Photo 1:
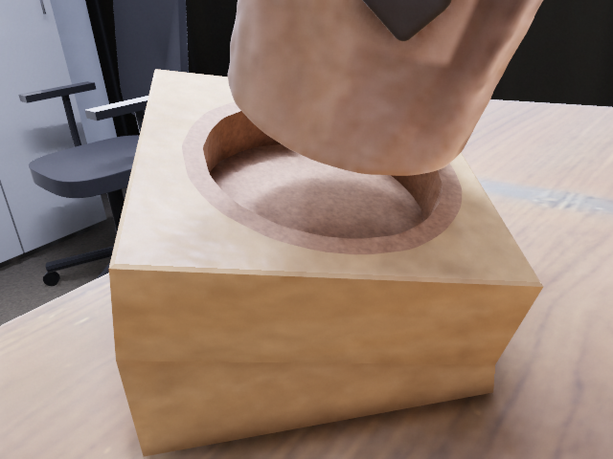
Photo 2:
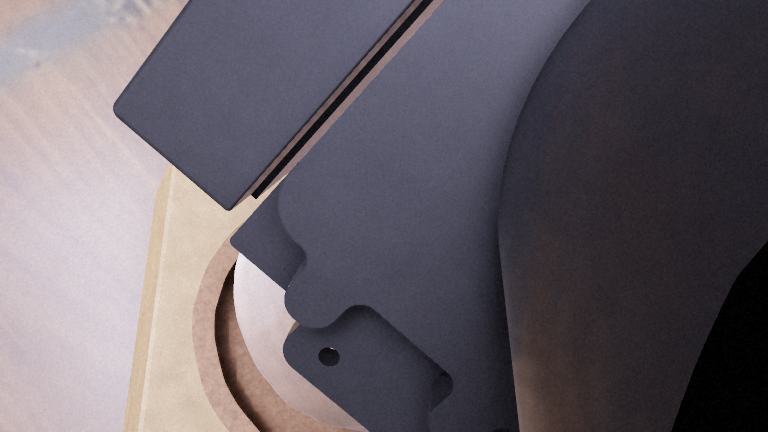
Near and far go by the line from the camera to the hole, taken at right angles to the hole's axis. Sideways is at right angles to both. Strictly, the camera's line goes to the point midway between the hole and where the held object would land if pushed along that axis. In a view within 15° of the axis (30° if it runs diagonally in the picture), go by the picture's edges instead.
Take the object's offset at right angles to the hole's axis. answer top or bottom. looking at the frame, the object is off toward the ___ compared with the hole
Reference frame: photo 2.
top
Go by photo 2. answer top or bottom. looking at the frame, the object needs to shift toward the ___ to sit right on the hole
bottom
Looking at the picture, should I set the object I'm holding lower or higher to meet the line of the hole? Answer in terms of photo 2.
lower
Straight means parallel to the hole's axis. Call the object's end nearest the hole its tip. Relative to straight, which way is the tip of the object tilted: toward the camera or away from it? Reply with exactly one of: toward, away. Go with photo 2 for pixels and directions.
toward
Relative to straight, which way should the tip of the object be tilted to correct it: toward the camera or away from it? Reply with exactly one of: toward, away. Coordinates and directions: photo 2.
away
